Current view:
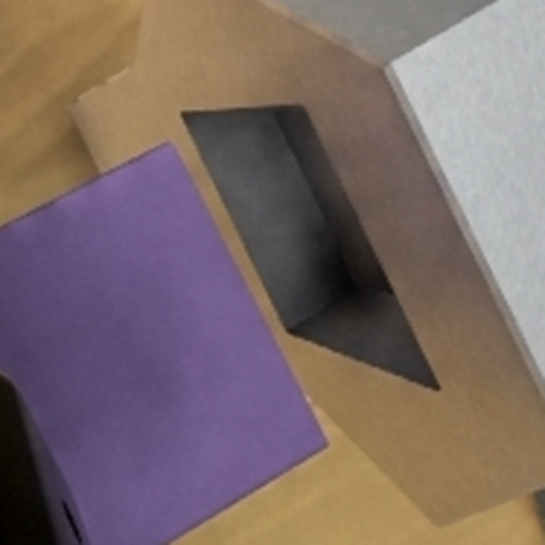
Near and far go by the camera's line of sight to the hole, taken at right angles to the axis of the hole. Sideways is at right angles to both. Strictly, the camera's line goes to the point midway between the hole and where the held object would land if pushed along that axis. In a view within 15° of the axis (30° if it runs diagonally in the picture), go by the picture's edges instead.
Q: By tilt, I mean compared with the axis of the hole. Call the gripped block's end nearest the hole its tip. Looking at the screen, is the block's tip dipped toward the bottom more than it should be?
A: Yes

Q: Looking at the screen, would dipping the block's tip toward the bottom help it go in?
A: No

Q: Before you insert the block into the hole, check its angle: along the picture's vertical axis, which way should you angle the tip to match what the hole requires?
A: Up

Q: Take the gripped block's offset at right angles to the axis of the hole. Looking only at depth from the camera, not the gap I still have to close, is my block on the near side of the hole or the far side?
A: It's on the near side.

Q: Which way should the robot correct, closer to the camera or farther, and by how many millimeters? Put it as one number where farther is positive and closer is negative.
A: +2.0 mm

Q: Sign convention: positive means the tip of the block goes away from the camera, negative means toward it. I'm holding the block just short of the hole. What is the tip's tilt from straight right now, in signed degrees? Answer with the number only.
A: -7.0
